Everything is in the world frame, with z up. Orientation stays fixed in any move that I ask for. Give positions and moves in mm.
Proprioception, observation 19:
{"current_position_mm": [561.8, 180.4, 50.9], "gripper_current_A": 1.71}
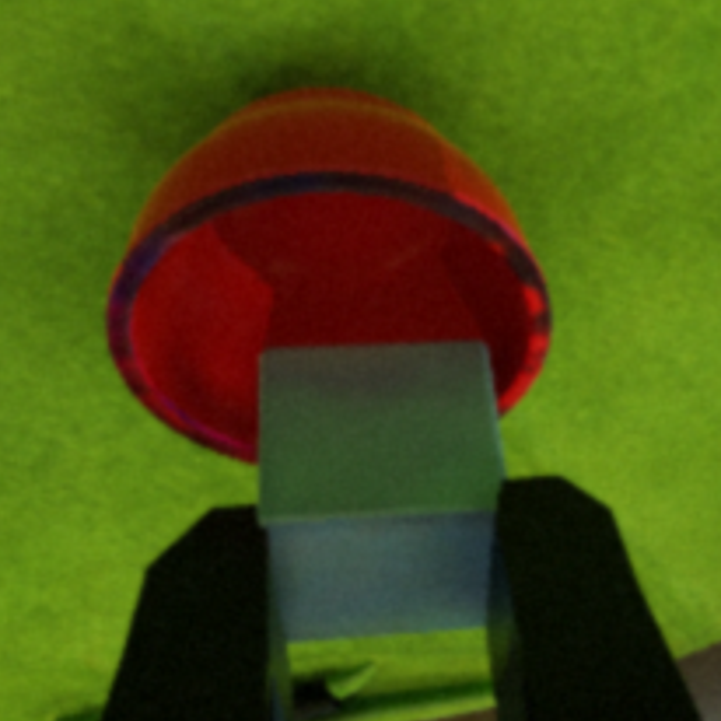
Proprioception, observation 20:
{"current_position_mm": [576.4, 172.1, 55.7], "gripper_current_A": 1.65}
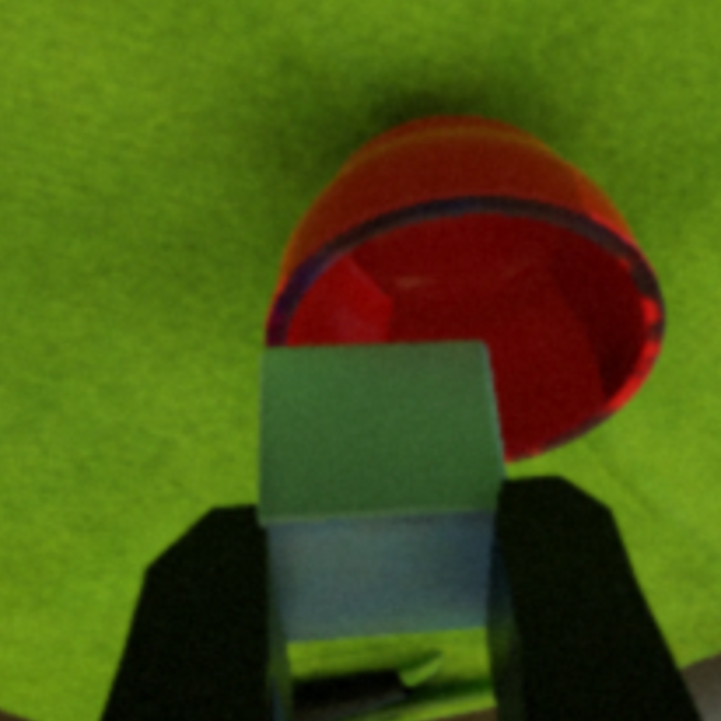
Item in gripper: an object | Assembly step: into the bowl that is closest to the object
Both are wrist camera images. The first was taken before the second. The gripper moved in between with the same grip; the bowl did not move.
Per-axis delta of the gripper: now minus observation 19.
[14.6, -8.3, 4.8]
